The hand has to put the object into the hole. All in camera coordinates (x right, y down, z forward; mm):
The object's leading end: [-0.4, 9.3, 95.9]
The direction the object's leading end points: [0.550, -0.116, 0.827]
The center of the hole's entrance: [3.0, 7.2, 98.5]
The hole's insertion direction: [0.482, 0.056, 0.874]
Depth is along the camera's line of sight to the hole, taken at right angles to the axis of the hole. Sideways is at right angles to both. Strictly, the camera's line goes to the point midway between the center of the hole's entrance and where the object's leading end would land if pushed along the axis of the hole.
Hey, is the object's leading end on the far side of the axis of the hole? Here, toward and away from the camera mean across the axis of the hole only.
yes
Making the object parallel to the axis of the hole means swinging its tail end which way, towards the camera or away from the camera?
towards
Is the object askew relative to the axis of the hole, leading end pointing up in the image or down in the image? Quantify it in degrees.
up, 9 degrees
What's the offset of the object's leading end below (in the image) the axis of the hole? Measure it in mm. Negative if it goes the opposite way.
2
